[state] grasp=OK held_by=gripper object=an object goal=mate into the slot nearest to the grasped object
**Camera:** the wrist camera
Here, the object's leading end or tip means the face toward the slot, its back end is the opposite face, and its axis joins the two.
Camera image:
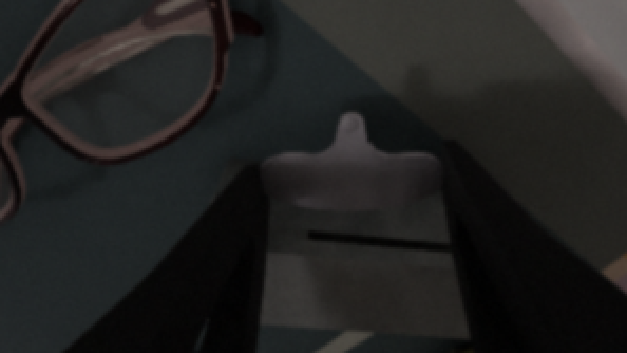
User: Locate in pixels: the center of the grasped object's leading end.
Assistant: [351, 209]
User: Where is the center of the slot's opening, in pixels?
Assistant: [386, 242]
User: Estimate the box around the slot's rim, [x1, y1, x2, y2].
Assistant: [307, 230, 462, 253]
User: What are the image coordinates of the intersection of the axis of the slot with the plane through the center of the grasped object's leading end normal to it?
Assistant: [400, 189]
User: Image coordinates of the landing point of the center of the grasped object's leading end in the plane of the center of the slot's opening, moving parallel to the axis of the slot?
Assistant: [339, 265]
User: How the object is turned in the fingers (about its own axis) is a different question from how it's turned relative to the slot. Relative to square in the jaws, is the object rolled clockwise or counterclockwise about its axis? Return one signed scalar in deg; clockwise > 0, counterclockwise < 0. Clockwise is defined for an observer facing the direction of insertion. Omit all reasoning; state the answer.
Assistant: 0
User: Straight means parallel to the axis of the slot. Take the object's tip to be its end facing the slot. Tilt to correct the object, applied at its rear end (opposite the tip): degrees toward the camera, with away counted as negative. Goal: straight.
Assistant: -2°
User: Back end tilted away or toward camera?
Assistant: toward
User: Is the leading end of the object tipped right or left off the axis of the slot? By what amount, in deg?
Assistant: Right, 8°
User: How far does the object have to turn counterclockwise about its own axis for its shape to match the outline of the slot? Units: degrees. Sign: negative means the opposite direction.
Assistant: 0
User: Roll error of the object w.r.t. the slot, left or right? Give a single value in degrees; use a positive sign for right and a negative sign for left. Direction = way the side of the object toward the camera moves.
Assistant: 0
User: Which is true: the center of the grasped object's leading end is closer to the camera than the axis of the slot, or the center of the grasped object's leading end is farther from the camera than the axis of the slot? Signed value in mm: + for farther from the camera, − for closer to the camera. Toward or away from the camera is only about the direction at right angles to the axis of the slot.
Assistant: -12
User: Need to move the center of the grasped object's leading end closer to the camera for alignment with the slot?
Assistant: No
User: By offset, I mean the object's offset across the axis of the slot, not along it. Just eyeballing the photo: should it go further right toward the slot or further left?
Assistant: It should go further right.
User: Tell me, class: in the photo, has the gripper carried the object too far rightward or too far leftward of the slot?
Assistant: It has carried it too far leftward.
